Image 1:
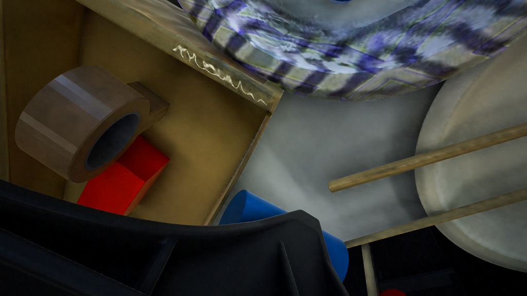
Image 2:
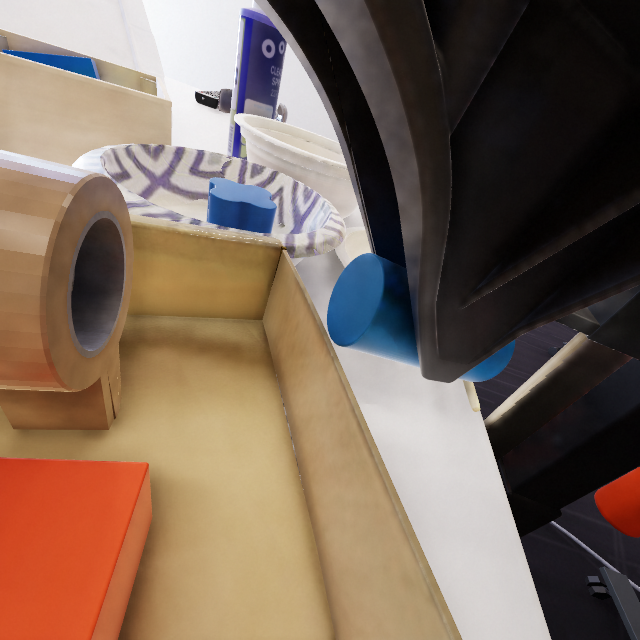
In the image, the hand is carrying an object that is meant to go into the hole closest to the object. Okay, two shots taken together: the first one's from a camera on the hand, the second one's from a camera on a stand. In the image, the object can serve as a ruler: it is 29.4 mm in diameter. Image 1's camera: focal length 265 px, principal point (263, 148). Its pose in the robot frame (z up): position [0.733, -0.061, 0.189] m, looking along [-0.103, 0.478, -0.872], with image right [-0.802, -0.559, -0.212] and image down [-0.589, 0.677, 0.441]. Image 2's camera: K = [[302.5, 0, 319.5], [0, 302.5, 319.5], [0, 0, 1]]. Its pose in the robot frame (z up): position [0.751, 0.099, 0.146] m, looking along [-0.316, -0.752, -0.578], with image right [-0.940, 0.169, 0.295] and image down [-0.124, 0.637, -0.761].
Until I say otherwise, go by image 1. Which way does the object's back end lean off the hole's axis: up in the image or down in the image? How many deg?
Up, 8 deg

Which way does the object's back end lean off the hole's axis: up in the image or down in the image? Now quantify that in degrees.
Up, 8 deg

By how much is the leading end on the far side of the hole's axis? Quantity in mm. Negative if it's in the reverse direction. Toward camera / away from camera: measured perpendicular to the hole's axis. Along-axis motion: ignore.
-6.3

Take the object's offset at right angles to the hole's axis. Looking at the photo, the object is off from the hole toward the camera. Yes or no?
Yes

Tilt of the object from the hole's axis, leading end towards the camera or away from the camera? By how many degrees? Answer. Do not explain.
Towards, 8 deg

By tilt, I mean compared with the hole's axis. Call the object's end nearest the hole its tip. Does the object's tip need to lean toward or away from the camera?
It needs to lean away from the camera.
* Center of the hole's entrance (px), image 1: (114, 140)
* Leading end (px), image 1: (229, 218)
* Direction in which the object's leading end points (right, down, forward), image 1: [-0.83, -0.48, -0.27]
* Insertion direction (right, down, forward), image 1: [-0.80, -0.59, -0.10]
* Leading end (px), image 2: (351, 298)
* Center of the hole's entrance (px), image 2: (102, 285)
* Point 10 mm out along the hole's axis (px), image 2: (151, 292)
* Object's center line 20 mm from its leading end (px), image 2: (400, 316)
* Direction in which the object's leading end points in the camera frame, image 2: [-0.86, -0.27, -0.43]
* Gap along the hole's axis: 63.0 mm
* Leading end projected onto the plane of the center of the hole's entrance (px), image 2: (108, 259)
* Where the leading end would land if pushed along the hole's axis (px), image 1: (111, 136)

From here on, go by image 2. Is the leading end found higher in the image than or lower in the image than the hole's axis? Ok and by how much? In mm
Higher, 6.1 mm

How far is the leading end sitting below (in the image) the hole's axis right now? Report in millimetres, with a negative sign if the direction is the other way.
-6.1
